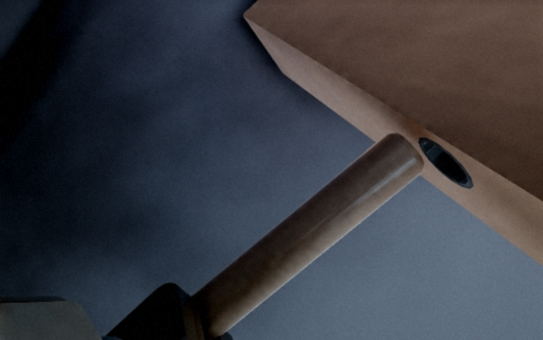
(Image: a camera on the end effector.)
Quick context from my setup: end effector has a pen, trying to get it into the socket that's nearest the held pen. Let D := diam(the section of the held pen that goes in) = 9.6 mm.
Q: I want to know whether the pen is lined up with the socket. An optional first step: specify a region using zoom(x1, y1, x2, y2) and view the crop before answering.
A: zoom(260, 0, 500, 240)
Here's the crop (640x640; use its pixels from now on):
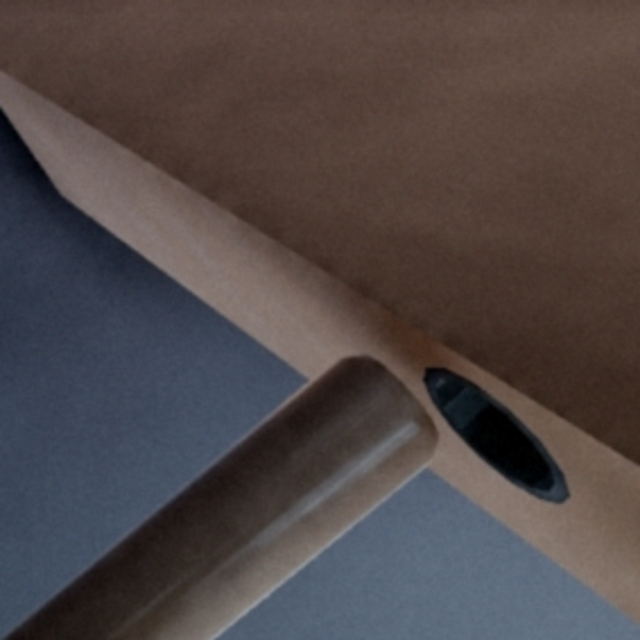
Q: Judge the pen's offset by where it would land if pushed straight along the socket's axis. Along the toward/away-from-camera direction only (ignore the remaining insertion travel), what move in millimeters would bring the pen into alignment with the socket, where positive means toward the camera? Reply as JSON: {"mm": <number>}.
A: {"mm": -2}
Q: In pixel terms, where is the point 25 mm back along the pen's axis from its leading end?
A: [121, 624]
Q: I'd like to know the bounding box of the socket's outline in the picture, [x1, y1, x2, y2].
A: [435, 380, 554, 490]
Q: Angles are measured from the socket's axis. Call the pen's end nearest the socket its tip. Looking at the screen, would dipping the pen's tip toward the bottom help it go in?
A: No
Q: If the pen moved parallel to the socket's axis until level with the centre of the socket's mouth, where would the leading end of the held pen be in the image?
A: [433, 365]
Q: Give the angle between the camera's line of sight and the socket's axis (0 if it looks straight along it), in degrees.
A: 74 degrees
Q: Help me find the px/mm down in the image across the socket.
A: 14.9
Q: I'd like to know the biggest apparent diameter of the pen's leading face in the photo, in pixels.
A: 139 px
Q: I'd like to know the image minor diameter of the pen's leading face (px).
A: 30 px
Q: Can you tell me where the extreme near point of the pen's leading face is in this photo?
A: [408, 384]
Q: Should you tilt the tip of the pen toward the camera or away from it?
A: away
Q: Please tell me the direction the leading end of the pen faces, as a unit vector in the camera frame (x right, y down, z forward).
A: [0.76, -0.64, -0.07]
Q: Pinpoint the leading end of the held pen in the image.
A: [398, 397]
